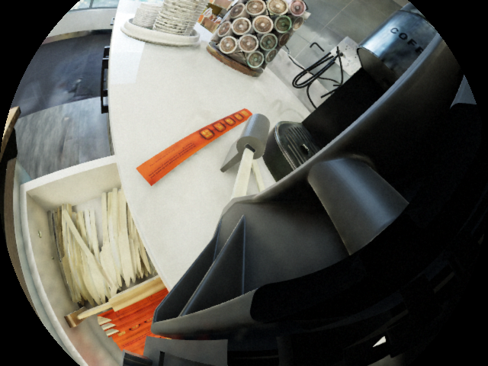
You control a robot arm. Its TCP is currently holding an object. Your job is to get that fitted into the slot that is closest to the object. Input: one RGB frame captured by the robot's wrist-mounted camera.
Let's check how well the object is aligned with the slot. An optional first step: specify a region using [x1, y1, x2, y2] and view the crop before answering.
[200, 110, 300, 210]
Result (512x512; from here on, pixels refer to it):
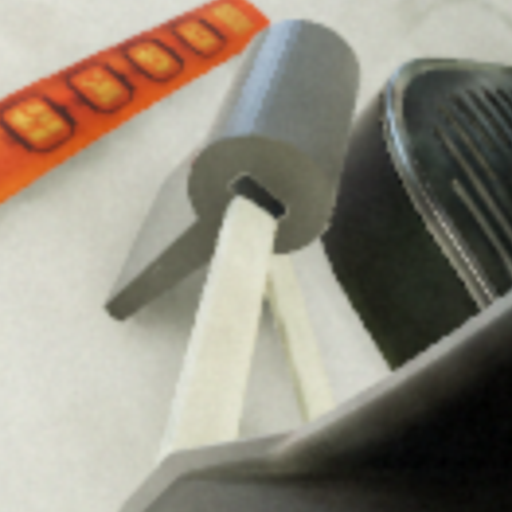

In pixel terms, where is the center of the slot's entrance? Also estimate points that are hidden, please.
(259, 198)

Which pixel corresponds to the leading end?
(253, 209)

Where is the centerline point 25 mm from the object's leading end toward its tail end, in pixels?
(233, 296)

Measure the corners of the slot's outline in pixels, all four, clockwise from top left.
(228, 187), (246, 172), (289, 209), (271, 223)

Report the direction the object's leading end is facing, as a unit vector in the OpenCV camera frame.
[0.15, -0.69, 0.70]

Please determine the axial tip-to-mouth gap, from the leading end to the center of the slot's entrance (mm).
3.8

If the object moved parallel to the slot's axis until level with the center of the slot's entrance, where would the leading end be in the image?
(258, 197)

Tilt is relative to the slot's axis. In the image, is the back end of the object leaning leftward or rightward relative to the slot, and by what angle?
Rightward, 3°

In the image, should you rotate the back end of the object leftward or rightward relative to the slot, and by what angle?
Leftward, 3°

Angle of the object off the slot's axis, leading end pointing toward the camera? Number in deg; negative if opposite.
-5
